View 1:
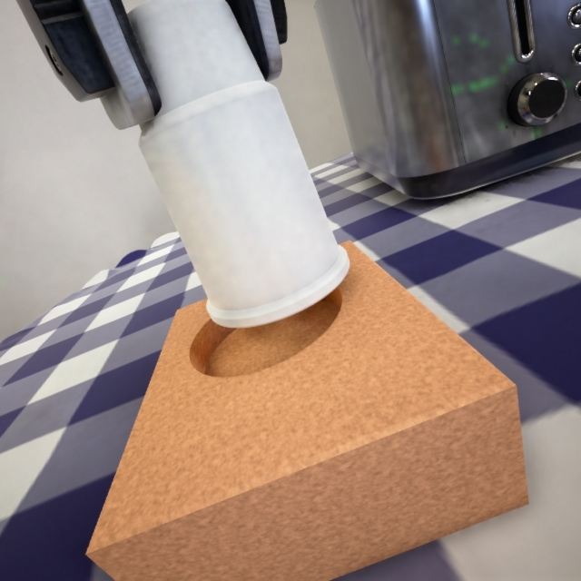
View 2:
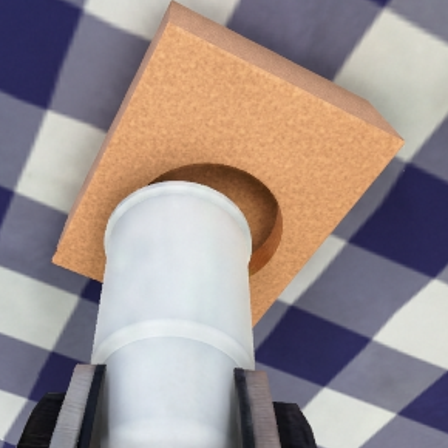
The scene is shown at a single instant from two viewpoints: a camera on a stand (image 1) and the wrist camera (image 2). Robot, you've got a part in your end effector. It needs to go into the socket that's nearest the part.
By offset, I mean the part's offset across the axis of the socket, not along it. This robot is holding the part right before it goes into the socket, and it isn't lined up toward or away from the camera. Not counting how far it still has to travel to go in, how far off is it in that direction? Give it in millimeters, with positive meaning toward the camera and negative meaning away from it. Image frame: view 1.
-2.6 mm

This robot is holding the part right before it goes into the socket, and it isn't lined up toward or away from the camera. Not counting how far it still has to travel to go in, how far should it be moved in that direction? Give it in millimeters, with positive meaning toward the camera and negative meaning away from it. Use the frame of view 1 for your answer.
+2.6 mm

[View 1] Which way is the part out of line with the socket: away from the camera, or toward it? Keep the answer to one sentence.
It is out of line away from the camera.

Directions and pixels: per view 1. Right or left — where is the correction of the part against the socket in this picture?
Left
